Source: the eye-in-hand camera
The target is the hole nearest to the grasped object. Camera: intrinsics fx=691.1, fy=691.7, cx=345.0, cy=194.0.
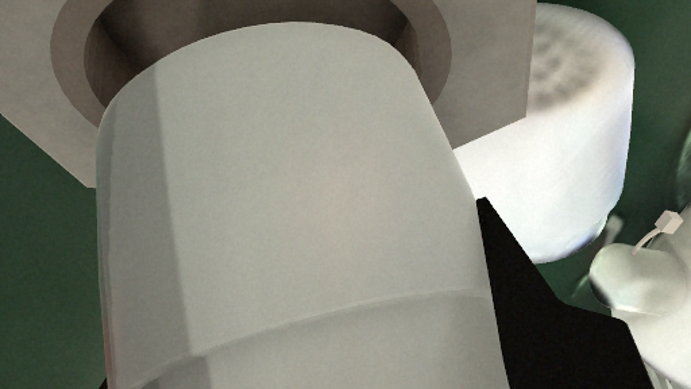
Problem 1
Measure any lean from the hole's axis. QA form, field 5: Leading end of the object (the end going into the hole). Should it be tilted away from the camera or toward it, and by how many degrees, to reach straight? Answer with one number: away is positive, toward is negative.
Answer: 3°

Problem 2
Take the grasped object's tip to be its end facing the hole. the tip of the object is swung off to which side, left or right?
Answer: left
